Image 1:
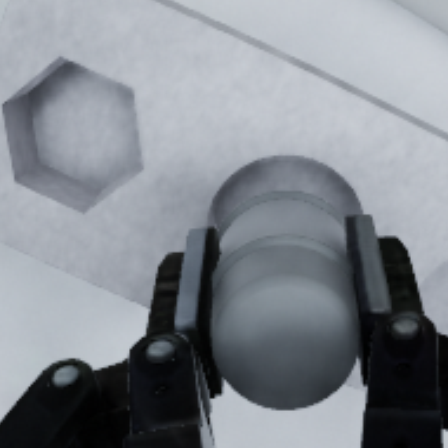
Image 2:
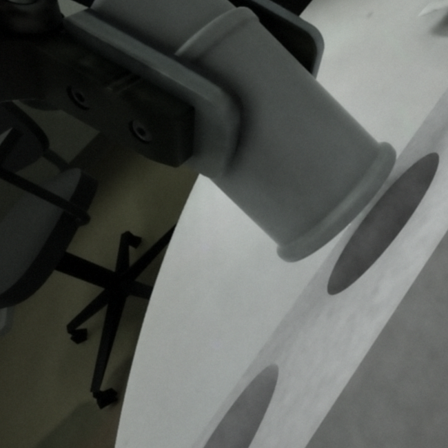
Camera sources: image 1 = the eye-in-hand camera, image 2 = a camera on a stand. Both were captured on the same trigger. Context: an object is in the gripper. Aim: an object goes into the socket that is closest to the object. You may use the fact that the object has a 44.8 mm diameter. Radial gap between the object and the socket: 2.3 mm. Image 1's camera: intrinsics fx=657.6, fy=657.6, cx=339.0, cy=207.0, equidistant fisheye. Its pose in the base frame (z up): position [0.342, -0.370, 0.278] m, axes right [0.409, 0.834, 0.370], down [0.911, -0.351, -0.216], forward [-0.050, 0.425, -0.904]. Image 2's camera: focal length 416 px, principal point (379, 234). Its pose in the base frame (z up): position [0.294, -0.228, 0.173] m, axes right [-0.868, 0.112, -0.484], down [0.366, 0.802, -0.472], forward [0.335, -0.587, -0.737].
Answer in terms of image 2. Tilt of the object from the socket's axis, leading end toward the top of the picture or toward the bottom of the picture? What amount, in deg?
Down, 7.6°
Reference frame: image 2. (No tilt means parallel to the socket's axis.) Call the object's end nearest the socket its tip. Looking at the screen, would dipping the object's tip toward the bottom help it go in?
No
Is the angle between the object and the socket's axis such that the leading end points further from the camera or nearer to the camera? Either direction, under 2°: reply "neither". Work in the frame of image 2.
Further
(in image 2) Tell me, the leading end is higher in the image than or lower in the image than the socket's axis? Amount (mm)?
Lower, 3.2 mm
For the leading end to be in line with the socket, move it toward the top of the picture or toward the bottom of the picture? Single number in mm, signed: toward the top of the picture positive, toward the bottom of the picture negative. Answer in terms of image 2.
3.2
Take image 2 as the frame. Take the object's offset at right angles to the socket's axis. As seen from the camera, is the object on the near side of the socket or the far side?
far
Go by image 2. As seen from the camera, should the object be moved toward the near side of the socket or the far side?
near
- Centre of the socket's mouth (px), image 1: (285, 232)
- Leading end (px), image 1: (285, 264)
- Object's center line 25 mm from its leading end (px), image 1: (285, 285)
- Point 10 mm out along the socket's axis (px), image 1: (286, 244)
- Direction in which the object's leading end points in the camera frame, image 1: [-0.09, -0.13, 0.99]
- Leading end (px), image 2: (340, 205)
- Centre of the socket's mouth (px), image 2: (379, 221)
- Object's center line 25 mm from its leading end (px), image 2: (275, 141)
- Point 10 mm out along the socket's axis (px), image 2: (352, 200)
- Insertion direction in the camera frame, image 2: [0.78, 0.59, 0.22]
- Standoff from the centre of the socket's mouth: 11.2 mm
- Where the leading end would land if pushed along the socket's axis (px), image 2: (370, 228)
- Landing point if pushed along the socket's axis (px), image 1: (284, 249)
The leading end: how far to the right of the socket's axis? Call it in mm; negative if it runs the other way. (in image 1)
-0.7
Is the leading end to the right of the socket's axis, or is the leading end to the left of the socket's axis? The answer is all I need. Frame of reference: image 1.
Left
